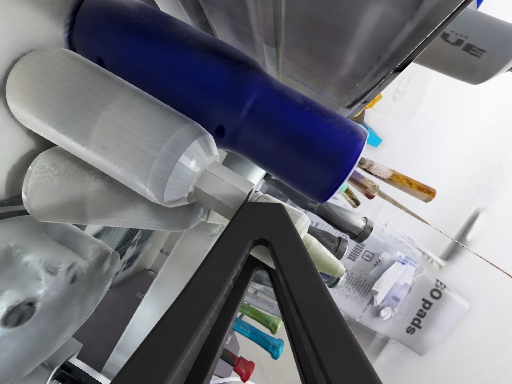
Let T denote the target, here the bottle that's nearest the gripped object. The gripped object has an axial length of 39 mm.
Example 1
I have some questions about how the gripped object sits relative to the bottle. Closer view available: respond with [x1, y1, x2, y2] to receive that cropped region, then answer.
[170, 160, 390, 380]
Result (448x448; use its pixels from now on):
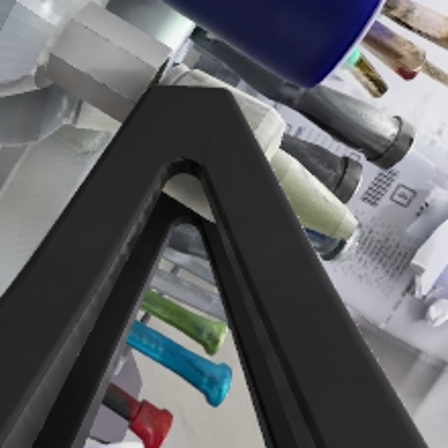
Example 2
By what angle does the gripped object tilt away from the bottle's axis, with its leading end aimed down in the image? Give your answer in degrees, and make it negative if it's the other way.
+2
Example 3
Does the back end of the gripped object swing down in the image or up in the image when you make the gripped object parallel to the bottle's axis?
Down
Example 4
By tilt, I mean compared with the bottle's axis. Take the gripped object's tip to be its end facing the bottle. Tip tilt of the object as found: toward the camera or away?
As found, the tip is tilted 15° away from the camera.
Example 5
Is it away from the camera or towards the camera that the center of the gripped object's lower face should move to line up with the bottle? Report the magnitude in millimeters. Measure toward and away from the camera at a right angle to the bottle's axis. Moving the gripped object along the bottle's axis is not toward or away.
Can't tell exactly from this view: probably between 12.0 mm towards and 6.0 mm away. I'd look again from closer, or from another side.
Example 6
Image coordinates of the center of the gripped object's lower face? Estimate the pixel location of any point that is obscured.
(158, 116)
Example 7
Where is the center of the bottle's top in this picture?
(151, 88)
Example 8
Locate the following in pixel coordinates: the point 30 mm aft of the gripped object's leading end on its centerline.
(303, 197)
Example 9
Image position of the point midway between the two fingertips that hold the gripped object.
(190, 121)
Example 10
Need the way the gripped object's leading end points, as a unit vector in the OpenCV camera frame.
[-0.85, -0.43, 0.31]
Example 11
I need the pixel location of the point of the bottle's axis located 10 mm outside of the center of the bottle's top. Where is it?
(195, 114)
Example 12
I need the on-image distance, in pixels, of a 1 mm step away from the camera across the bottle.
0.5
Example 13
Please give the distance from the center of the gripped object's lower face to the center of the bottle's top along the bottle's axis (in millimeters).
4.1 mm
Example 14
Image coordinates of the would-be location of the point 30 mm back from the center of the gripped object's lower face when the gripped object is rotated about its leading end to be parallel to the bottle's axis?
(294, 198)
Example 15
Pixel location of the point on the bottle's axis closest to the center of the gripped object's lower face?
(169, 98)
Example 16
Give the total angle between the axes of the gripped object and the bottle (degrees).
15 degrees
